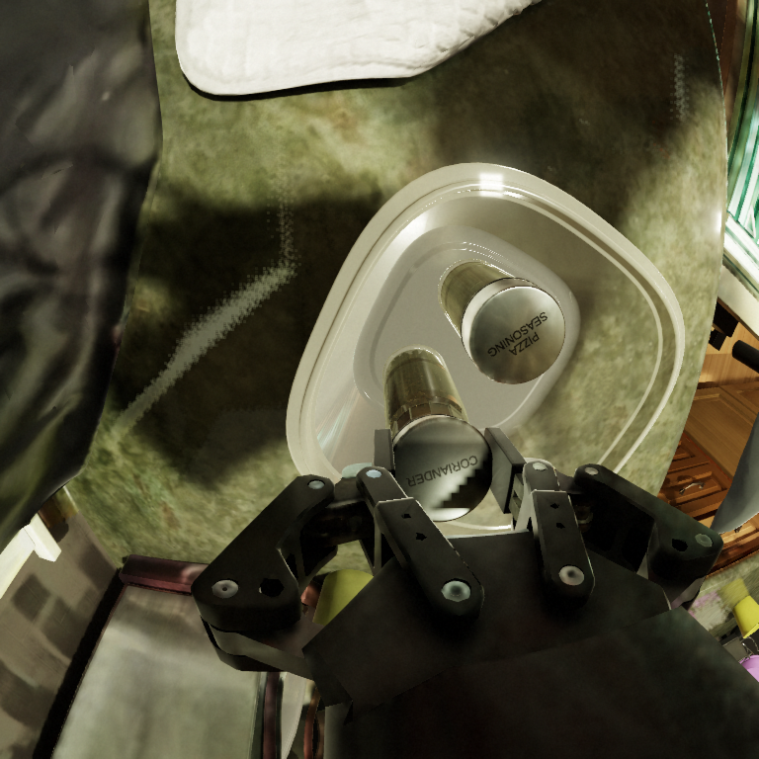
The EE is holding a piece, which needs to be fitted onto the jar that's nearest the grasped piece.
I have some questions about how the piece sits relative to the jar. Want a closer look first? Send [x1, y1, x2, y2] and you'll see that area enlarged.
[370, 360, 540, 530]
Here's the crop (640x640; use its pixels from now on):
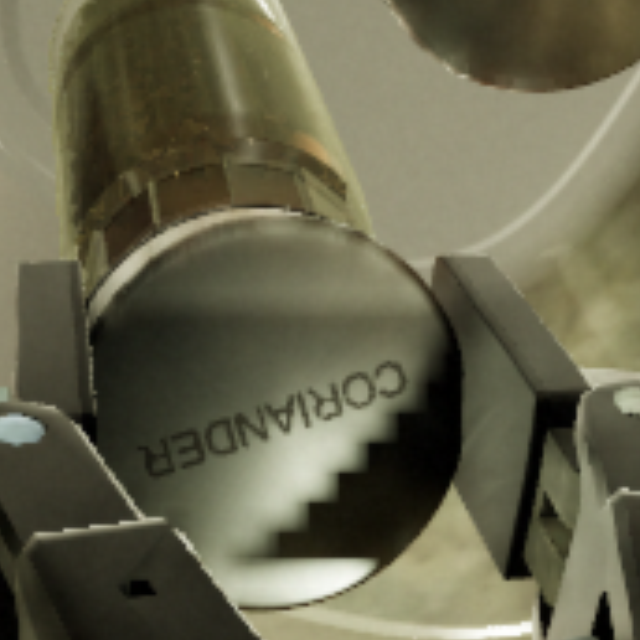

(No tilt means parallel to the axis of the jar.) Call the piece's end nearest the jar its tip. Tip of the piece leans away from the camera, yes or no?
Yes

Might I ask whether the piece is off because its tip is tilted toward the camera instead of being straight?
No

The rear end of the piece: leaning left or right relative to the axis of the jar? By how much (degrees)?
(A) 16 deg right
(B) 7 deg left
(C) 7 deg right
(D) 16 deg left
C

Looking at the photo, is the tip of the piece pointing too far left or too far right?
It's pointing too far left.

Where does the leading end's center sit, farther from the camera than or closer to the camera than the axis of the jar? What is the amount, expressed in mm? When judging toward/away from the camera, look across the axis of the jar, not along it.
Farther, 0.1 mm

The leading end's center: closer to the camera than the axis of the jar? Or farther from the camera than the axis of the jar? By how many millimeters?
Farther, 0.1 mm
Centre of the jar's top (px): [235, 329]
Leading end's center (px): [250, 396]
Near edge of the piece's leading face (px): [194, 212]
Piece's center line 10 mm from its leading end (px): [266, 411]
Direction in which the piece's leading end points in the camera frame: [-0.02, 0.06, 1.00]
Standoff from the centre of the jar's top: 13.4 mm
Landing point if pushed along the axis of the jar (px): [235, 329]
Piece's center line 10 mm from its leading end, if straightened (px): [263, 452]
